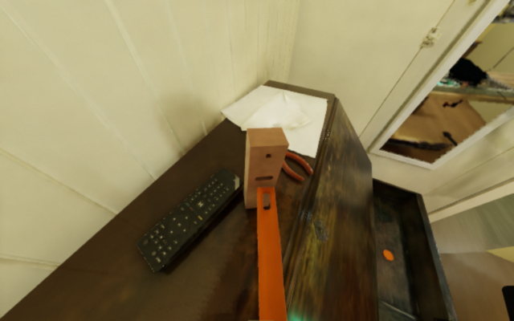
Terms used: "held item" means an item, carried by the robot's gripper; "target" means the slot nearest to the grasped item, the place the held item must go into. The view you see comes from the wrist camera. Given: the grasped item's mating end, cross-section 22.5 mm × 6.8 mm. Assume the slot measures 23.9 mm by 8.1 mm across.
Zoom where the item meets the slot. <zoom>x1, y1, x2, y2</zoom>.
<zoom>210, 140, 320, 250</zoom>
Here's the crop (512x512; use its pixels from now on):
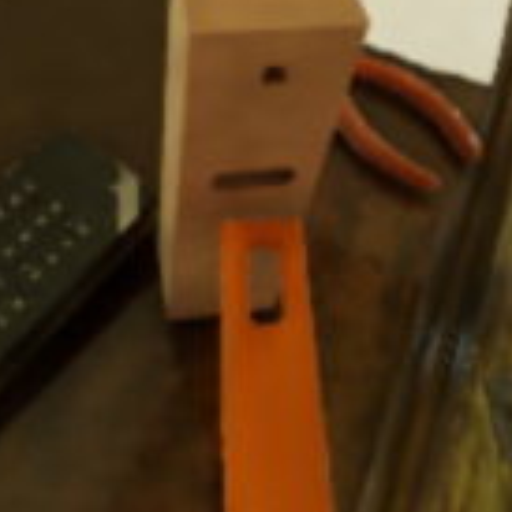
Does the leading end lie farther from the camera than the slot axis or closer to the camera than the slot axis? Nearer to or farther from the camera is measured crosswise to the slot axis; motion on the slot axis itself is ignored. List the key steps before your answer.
Leading end at [260, 222], slot at [252, 179]
Gap along the axis ≈ 8.6 mm
Pushed straight in, it lands at [254, 196]
Its miss has a component of 17.6 px farther from the camera
Scale that way ≈ 1.93 px/mm
Offset = 17.6 / 1.93 = 9.1 mm
=> farther
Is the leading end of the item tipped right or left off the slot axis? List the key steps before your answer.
Leading end at [260, 222]
50 mm back along its center line: [273, 405]
If it were straight, that would be at [304, 410]
The difference has a component of 28.9 px left
At about 4.42 px/mm, that's 28.9 / 4.42 = 6.5 mm
Its rear end leans asin(6.5 / 50) = 7° that way, so its leading end points right
=> right
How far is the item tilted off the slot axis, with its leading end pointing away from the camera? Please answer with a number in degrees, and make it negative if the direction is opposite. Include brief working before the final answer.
If it were straight, the item would be seen about 60° from end-on
It's seen about 54° from end-on
Its rear end leans 60 - 54 = 6° closer to the camera, so its leading end points farther from the camera
=> 6
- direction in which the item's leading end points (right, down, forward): [-0.01, -0.69, 0.73]
